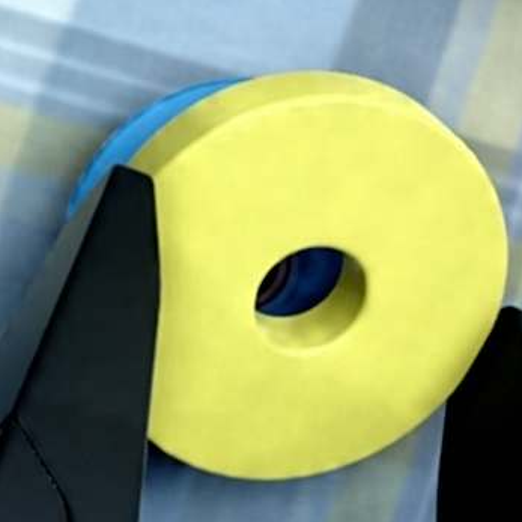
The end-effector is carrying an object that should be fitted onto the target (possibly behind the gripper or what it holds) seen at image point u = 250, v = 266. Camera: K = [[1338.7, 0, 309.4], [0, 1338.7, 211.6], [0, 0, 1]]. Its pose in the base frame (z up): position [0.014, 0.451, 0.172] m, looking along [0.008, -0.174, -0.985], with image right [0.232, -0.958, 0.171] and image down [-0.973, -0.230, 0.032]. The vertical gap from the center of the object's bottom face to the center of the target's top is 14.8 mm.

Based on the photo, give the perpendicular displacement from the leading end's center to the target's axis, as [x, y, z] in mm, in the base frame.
[-1.6, 1.9, 0.0]
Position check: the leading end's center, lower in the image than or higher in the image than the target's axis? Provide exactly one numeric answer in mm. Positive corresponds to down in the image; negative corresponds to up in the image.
-1.1
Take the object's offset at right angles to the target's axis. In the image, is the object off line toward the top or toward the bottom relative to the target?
Toward the top
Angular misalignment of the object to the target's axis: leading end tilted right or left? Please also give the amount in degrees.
Left, 9°
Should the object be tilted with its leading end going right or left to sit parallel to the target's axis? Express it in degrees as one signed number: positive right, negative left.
9
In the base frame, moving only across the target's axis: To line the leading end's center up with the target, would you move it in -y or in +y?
+y
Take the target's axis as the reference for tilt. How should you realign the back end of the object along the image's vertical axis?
Tilt it up
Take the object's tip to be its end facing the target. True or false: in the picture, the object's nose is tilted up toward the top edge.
True
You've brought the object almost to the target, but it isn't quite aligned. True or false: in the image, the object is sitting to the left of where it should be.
False
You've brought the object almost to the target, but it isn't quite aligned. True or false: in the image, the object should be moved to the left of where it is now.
True
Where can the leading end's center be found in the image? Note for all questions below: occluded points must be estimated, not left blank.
(288, 266)
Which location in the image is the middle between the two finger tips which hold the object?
(298, 263)
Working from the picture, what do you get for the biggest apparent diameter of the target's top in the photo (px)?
379 px
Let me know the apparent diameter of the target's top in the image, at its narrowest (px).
369 px
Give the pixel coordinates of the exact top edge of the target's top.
(250, 76)
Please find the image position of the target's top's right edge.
(434, 264)
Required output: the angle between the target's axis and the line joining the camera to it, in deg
8°
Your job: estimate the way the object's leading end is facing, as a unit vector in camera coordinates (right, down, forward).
[-0.31, -0.41, 0.86]
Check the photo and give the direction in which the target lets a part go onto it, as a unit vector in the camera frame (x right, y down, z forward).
[-0.17, -0.03, 0.98]
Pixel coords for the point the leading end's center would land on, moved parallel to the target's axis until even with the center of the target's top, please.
(269, 257)
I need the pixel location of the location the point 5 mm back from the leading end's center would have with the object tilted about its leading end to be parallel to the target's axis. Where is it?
(296, 269)
